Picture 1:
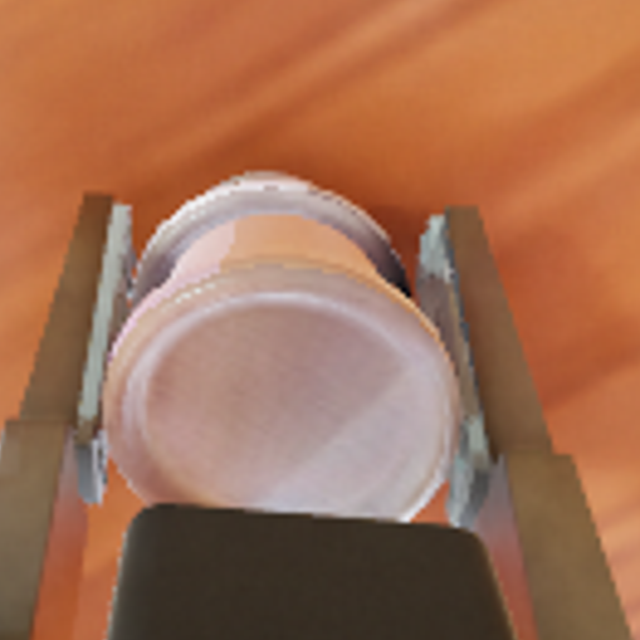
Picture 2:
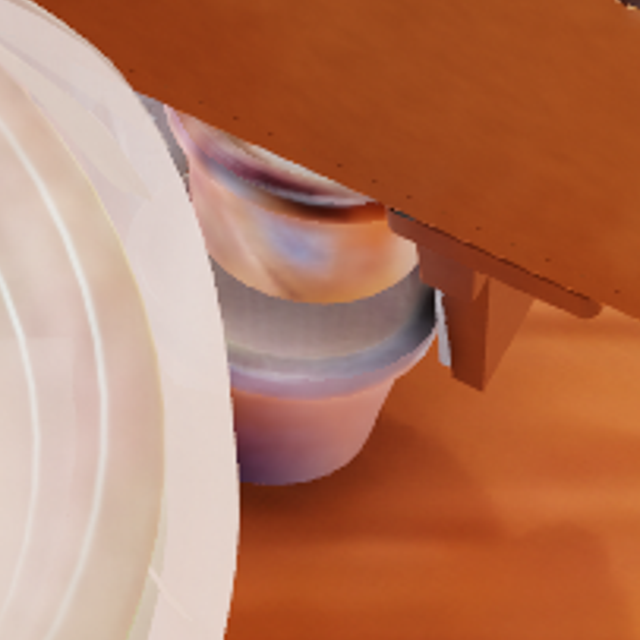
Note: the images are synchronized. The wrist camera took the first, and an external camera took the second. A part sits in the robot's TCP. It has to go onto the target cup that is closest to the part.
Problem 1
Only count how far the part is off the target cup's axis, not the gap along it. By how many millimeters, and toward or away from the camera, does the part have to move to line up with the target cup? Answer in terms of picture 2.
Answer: 4.2 mm toward the camera.

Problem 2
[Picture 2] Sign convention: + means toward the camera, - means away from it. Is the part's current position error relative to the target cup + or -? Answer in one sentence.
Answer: The error is -.

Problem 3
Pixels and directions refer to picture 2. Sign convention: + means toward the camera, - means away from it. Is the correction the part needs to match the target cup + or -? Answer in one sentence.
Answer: The correction is +.

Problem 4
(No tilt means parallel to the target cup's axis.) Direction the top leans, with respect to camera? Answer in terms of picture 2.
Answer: Toward the camera.

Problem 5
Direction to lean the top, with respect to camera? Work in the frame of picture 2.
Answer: Away from the camera.

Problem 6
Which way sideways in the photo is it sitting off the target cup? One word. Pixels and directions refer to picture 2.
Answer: right

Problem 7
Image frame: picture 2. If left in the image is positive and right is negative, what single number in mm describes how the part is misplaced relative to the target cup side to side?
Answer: -1.8 mm

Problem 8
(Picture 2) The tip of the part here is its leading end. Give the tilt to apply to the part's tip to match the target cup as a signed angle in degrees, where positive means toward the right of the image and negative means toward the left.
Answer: -2°
